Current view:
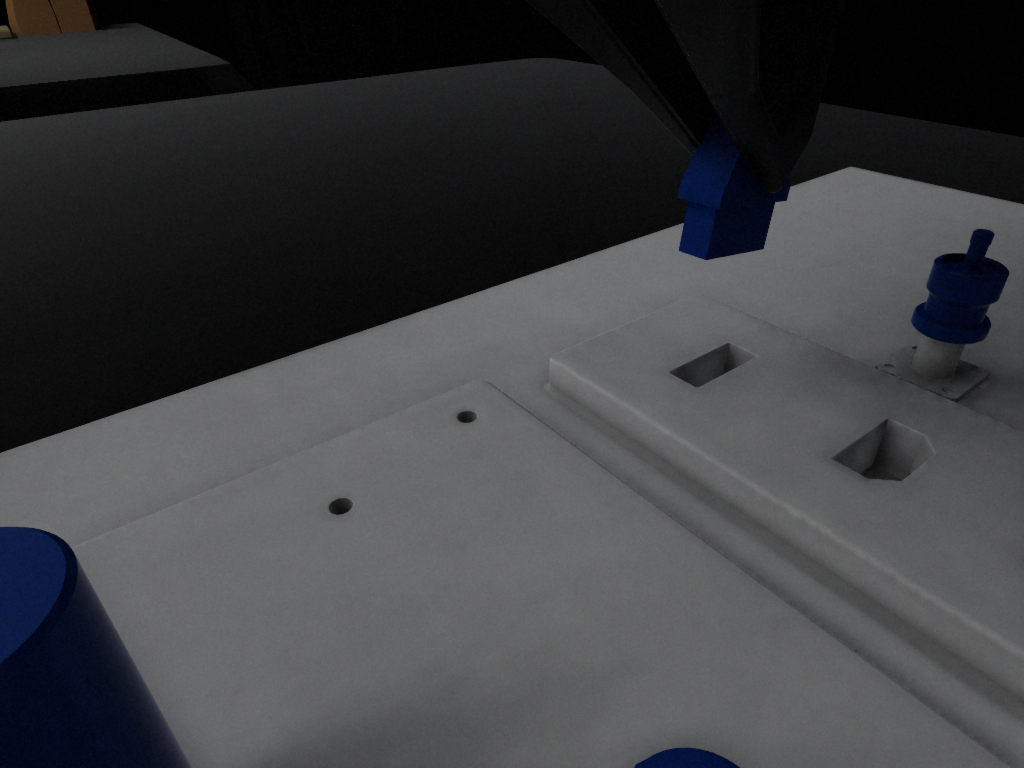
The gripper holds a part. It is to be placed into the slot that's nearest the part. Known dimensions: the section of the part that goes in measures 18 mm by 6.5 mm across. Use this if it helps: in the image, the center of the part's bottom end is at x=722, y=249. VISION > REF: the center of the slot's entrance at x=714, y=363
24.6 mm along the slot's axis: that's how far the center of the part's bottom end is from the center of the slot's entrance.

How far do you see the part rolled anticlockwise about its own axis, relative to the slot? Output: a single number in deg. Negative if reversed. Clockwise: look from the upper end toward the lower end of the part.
0
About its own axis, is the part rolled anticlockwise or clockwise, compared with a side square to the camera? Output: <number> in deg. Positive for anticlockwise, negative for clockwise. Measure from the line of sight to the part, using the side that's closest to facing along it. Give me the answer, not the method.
-34
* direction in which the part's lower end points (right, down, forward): [-0.07, 0.89, 0.45]
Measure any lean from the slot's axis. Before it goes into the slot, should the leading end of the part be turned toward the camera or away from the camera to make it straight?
away
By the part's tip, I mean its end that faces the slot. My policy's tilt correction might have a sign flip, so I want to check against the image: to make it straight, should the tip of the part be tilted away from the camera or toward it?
The tip should be tilted away from the camera.
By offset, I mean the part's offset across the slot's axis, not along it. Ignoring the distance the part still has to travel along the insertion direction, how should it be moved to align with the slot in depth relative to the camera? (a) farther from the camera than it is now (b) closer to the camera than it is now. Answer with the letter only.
b
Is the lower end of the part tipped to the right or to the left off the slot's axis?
left
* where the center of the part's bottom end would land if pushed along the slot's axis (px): x=704, y=359
